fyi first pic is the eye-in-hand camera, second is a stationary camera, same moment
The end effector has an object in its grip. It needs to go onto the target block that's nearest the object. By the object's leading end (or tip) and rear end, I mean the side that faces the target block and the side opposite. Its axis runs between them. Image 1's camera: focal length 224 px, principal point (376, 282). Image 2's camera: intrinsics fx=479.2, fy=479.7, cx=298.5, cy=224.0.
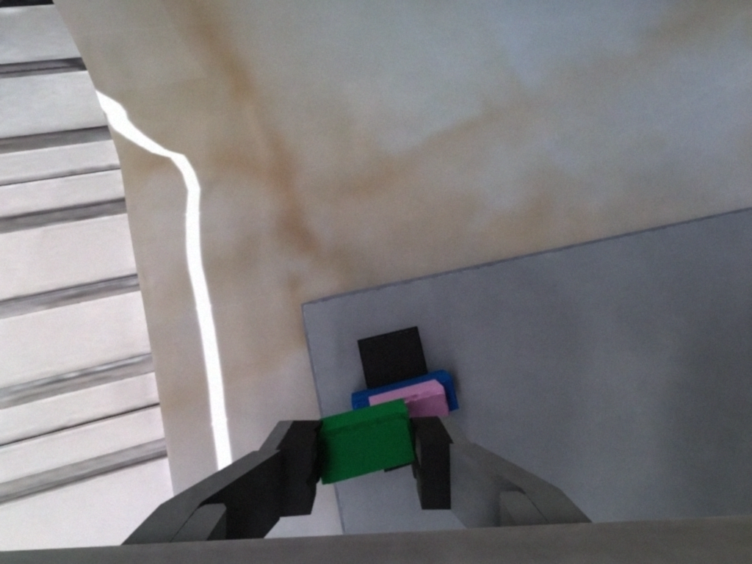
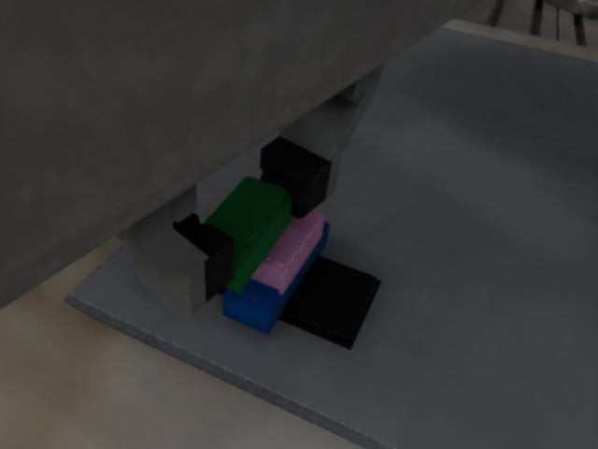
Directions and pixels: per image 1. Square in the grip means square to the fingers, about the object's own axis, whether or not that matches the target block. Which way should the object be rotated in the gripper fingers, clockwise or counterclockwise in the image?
Clockwise

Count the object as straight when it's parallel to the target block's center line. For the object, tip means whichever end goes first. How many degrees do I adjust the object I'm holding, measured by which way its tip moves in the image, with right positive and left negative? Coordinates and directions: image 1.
-4°

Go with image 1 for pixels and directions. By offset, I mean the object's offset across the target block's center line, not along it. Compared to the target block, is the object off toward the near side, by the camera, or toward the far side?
Toward the near side, 6 mm.

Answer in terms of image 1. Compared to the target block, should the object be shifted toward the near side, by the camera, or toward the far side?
Toward the far side, 6 mm.

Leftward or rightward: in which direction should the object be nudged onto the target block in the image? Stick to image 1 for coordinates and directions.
Rightward

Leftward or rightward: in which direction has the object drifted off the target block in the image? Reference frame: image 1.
Leftward

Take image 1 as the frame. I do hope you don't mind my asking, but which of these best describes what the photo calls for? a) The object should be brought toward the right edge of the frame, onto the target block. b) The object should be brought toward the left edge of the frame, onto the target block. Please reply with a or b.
a
